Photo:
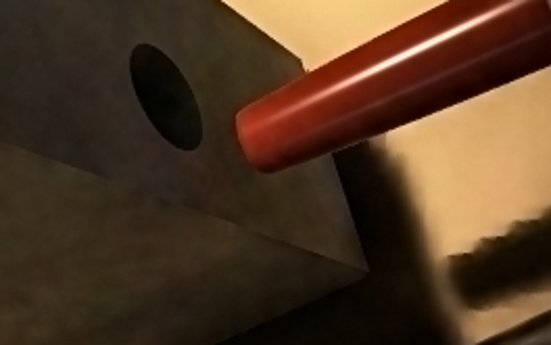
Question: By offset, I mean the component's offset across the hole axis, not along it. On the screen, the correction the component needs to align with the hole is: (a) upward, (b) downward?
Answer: (a) upward
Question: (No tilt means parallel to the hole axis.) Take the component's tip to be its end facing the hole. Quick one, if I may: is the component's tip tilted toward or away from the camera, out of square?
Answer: Toward
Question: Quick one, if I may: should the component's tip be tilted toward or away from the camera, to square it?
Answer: Away
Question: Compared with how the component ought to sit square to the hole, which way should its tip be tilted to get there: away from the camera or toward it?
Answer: Away from the camera
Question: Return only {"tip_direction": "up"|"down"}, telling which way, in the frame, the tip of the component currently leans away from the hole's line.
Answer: {"tip_direction": "up"}
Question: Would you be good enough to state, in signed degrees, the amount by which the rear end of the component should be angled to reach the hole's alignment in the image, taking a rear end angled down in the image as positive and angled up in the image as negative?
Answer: -2°
